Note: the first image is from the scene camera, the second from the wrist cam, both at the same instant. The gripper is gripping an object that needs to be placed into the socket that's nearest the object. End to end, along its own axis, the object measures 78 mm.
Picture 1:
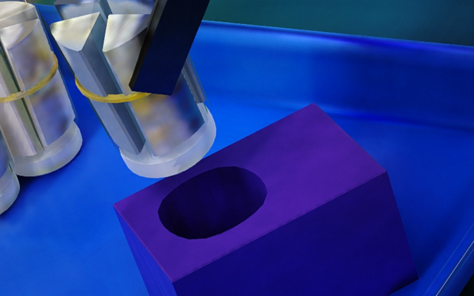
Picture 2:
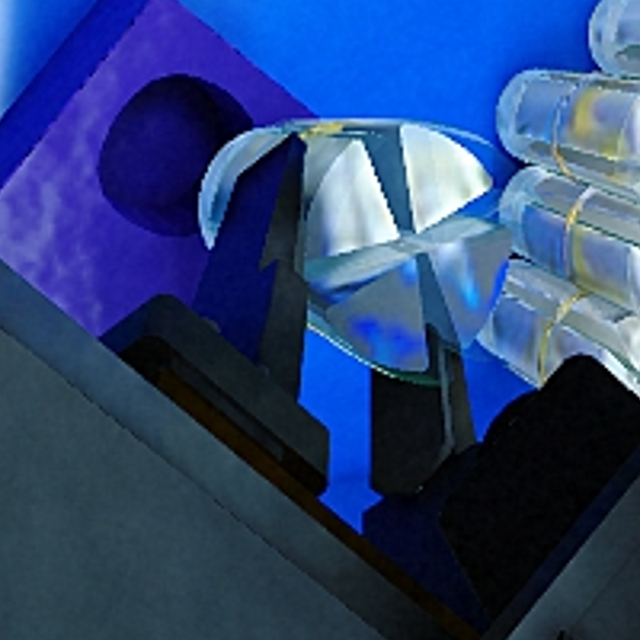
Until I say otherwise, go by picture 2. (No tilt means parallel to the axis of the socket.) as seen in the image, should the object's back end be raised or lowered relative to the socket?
it should be lowered.
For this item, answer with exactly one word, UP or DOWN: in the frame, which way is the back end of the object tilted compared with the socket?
UP
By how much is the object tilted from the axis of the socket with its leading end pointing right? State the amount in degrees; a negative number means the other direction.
1
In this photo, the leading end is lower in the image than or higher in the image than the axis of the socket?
lower
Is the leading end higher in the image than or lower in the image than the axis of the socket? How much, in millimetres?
lower, 9.3 mm
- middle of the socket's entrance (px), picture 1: [212, 202]
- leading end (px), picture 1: [171, 144]
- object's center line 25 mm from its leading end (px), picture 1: [147, 96]
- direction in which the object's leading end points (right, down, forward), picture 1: [0.32, 0.69, 0.65]
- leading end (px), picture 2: [267, 201]
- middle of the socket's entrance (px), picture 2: [180, 155]
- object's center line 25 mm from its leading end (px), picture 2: [309, 213]
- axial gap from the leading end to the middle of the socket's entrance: 18.7 mm
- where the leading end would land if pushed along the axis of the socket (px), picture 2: [240, 184]
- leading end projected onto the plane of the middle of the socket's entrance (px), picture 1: [185, 183]
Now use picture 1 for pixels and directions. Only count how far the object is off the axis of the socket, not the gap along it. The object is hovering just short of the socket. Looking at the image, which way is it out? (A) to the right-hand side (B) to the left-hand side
B
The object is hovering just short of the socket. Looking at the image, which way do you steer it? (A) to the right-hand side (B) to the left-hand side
A
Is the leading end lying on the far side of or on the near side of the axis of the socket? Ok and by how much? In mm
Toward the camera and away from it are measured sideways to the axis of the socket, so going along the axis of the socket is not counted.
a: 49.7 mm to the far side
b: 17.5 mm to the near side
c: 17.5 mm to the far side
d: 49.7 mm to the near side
c
